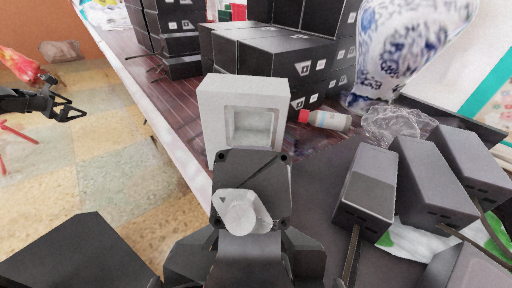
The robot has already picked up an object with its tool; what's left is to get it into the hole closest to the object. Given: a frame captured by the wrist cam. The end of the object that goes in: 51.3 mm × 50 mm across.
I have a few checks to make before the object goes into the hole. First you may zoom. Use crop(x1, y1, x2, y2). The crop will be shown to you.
crop(190, 60, 320, 190)
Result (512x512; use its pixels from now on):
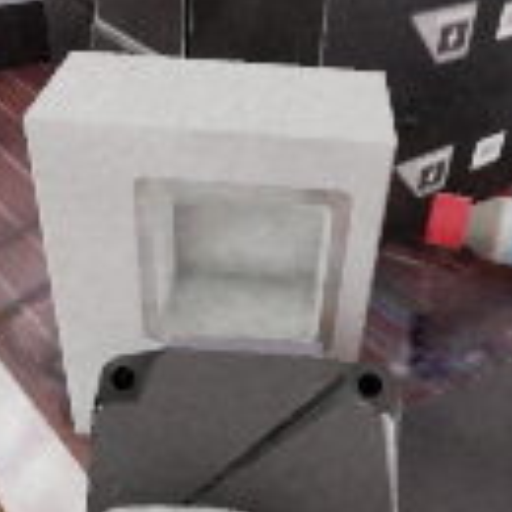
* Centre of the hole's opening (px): (239, 272)
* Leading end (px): (239, 383)
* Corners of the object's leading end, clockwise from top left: (163, 331), (319, 336), (305, 429), (169, 425)
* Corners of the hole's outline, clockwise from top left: (151, 192), (333, 206), (316, 342), (158, 329)
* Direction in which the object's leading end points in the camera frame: [0.00, -0.71, 0.71]
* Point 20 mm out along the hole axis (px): (234, 310)
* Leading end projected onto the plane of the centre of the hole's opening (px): (243, 355)

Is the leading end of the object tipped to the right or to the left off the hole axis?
Left

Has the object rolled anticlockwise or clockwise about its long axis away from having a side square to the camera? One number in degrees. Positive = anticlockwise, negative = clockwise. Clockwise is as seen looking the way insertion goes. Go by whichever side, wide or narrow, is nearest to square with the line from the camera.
-1

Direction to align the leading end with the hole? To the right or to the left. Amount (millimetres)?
Left, 4.9 mm

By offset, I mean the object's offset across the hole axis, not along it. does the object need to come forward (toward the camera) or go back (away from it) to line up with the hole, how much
forward, 35.9 mm

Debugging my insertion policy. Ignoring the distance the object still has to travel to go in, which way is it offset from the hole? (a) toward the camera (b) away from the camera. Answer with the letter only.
b
